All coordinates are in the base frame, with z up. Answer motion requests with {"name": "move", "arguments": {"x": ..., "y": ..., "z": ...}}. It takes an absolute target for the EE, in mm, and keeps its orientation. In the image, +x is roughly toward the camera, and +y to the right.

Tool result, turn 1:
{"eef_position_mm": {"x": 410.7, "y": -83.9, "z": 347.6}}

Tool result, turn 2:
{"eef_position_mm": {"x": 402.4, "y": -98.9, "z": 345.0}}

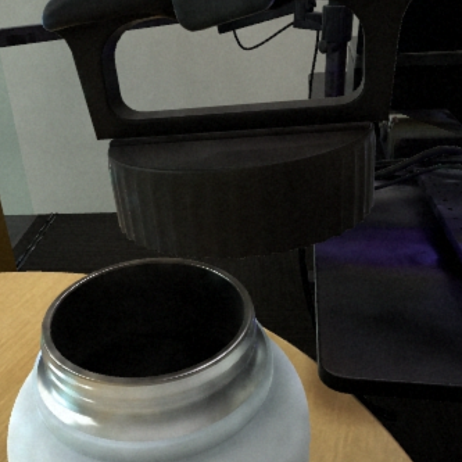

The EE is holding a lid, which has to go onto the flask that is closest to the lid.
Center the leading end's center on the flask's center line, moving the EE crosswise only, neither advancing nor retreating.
{"name": "move", "arguments": {"x": 415.7, "y": -126.3, "z": 345.0}}
